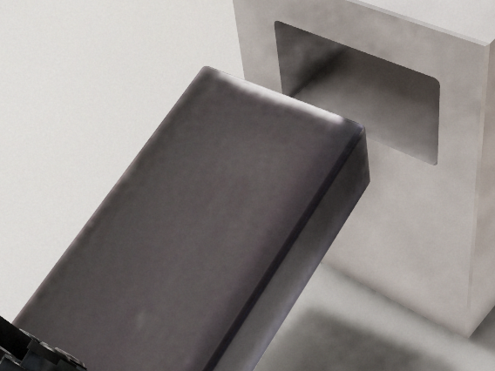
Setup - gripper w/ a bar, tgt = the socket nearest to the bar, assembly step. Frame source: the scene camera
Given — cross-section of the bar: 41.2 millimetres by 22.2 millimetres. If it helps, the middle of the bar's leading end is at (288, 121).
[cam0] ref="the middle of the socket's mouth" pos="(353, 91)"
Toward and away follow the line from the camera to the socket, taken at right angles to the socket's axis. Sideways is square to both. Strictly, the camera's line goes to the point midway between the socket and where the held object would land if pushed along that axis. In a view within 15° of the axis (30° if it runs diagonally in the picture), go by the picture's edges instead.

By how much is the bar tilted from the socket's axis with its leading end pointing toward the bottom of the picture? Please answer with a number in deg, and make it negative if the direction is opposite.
-12

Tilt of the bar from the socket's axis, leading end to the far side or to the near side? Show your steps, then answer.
If it were straight, the bar would be seen about 56° from end-on
It's seen about 62° from end-on
Its tail end leans 62 - 56 = 6° to the far side, so its leading end points to the near side
So: Near side

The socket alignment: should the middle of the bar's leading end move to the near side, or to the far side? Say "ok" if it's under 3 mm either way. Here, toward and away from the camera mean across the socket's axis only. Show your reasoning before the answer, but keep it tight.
Leading end at (288, 121), socket at (353, 91)
Gap along the axis ≈ 12.1 mm
Pushed straight in, it lands at (320, 92)
Its miss has a component of 25.0 px to the far side
Scale that way ≈ 2.72 px/mm
Offset = 25.0 / 2.72 = 9.2 mm
So: Near side

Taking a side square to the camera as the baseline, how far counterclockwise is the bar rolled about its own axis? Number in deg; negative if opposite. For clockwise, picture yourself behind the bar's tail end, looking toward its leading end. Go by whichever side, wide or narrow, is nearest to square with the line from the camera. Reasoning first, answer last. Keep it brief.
Across its leading end, its midline runs from (212, 91) to (370, 153)
Square to the camera, that would run from (212, 70) to (364, 172)
So it's rolled about 26° counterclockwise
So: 26

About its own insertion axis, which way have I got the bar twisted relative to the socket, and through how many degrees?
Clockwise, through 6 degrees.

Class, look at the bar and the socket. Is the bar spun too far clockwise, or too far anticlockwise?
clockwise

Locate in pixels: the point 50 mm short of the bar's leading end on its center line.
(166, 300)

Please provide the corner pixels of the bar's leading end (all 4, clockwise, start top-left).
(203, 61), (367, 123), (372, 181), (221, 119)

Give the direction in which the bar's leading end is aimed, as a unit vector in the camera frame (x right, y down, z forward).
[0.54, -0.76, 0.36]

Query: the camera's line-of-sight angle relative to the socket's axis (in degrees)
52 degrees

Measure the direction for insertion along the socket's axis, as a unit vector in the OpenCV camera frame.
[0.67, -0.59, 0.46]

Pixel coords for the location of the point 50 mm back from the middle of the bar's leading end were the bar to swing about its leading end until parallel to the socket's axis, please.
(133, 259)
